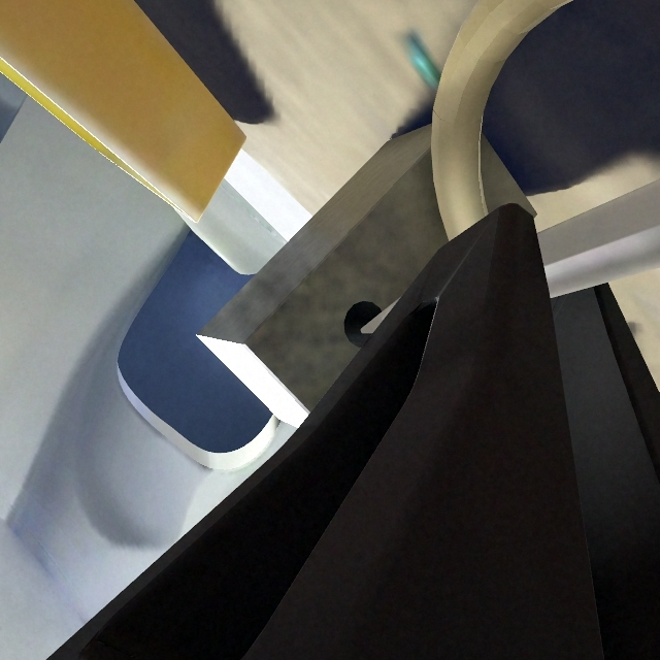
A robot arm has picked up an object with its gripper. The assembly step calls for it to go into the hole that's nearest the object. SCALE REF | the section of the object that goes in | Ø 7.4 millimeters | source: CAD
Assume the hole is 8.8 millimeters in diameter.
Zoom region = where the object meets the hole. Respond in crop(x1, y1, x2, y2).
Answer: crop(310, 280, 430, 400)
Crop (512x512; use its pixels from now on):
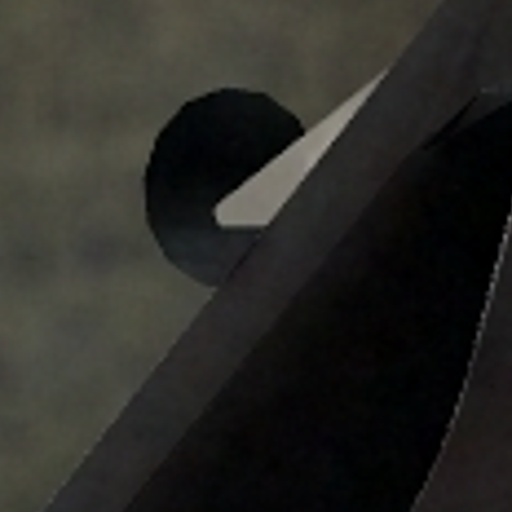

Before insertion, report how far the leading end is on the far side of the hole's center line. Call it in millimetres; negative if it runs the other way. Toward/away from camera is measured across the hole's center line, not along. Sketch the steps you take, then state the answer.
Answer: Leading end at [225, 214], hole at [233, 189]
Gap along the axis ≈ 2.9 mm
Pushed straight in, it lands at [192, 211]
Its miss has a component of 38.6 px nearer to the camera
Scale that way ≈ 20.54 px/mm
Offset = 38.6 / 20.54 = 1.9 mm
So: -1.9

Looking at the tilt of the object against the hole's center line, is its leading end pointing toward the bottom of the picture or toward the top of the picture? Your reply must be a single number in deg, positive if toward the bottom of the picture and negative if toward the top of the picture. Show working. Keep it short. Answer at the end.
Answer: Leading end at [225, 214]
10 mm back along its center line: [344, 171]
If it were straight, that would be at [349, 226]
The difference has a component of 54.6 px toward the top of the picture
At about 25.88 px/mm, that's 54.6 / 25.88 = 2.1 mm
Its tail end leans asin(2.1 / 10) = 12° that way, so its leading end points toward the bottom of the picture
So: 12

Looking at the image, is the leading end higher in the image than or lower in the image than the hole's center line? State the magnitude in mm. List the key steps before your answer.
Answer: Leading end at [225, 214], hole at [233, 189]
Gap along the axis ≈ 2.9 mm
Pushed straight in, it lands at [192, 211]
Its miss has a component of 25.6 px toward the bottom of the picture
Scale that way ≈ 23.35 px/mm
Offset = 25.6 / 23.35 = 1.1 mm
So: 1.1 mm lower

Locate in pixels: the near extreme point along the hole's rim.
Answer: [143, 180]

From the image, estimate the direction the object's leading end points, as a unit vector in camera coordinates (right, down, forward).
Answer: [-0.42, 0.17, 0.89]
